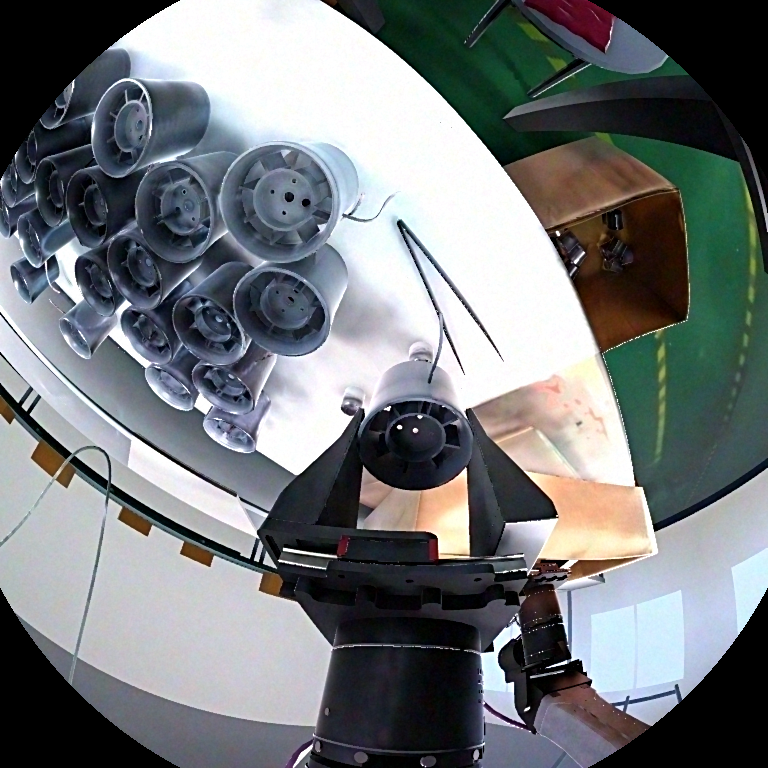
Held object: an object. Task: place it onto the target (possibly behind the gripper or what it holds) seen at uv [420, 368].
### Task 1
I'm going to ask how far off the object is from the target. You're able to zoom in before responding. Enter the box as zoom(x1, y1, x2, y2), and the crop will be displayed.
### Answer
zoom(300, 340, 480, 520)
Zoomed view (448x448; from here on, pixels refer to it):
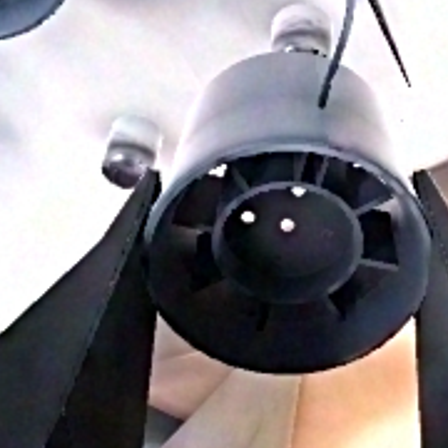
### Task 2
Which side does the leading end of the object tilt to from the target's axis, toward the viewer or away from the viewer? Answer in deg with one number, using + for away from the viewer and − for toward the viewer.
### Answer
21
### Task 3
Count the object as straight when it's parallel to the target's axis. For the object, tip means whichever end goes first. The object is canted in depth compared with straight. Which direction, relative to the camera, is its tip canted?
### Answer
Away from the camera
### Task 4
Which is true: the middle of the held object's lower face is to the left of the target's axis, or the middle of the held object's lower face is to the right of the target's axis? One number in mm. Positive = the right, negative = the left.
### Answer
-2
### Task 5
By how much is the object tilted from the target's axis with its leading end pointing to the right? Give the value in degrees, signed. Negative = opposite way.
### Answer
-2
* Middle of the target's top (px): (300, 71)
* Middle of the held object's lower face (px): (287, 148)
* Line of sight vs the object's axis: 28 deg
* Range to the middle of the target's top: 20.4 cm
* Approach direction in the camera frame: [0.13, -0.72, 0.68]
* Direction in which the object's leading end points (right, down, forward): [0.09, -0.43, 0.90]
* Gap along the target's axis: 28 mm
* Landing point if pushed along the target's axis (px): (293, 72)
